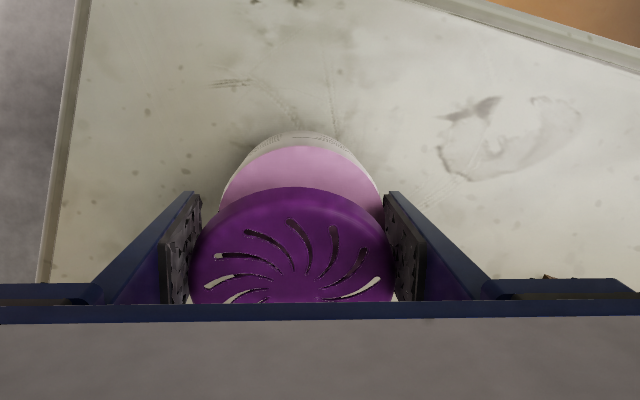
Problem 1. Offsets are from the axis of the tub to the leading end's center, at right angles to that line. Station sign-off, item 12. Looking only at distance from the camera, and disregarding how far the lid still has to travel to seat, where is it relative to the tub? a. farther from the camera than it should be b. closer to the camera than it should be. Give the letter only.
a

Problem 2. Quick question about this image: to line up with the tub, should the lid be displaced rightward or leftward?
It should be displaced rightward.

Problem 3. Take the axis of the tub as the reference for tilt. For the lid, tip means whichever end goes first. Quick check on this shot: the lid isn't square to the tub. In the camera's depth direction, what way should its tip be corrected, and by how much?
Away from the camera, 17°

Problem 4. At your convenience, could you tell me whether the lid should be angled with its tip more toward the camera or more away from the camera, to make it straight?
Away
